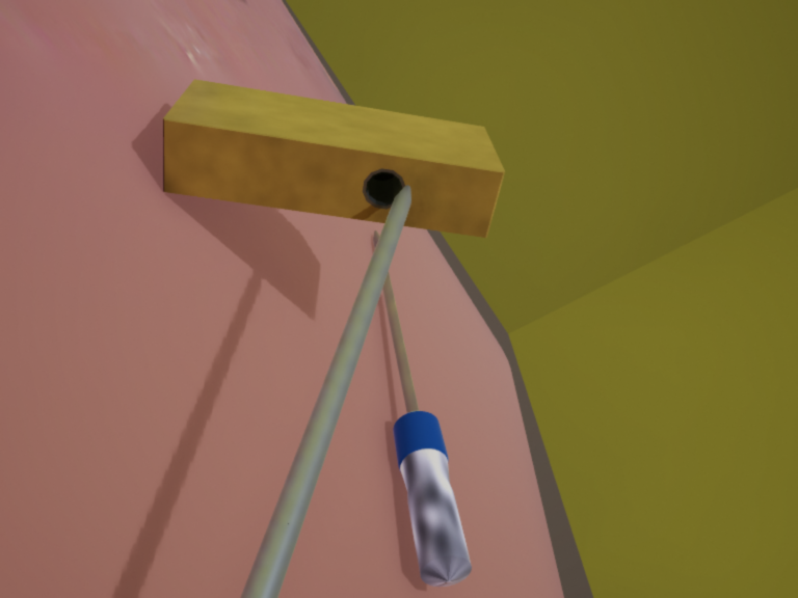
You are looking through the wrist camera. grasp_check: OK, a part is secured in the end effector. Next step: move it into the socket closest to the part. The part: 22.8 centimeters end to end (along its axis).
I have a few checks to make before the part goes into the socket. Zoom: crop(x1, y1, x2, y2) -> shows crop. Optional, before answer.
crop(360, 140, 490, 270)
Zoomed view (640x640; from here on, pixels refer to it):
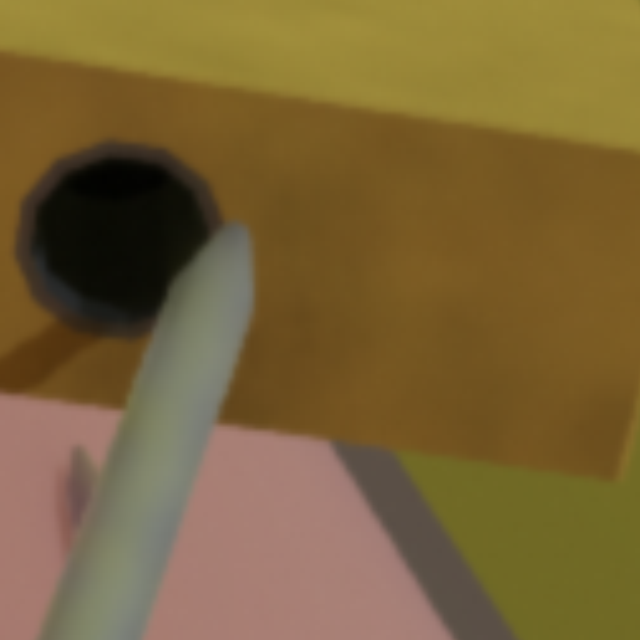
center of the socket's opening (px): (120, 242)
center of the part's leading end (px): (234, 236)
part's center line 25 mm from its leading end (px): (145, 484)
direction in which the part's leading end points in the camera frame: [0.17, -0.57, 0.81]
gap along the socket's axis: 2 mm
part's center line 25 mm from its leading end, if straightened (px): (265, 463)
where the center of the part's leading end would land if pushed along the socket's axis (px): (232, 217)
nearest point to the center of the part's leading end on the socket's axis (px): (121, 260)
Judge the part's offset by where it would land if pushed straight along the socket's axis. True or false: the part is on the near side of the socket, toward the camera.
True
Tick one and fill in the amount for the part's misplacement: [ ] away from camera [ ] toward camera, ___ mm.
Toward camera, 1 mm
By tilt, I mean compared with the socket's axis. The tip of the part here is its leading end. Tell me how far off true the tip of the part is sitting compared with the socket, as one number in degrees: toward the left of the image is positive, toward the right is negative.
-12°
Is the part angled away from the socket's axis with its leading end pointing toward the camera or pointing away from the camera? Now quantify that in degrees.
toward, 2°
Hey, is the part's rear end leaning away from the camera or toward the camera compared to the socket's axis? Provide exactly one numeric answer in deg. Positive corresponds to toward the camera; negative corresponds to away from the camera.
-2
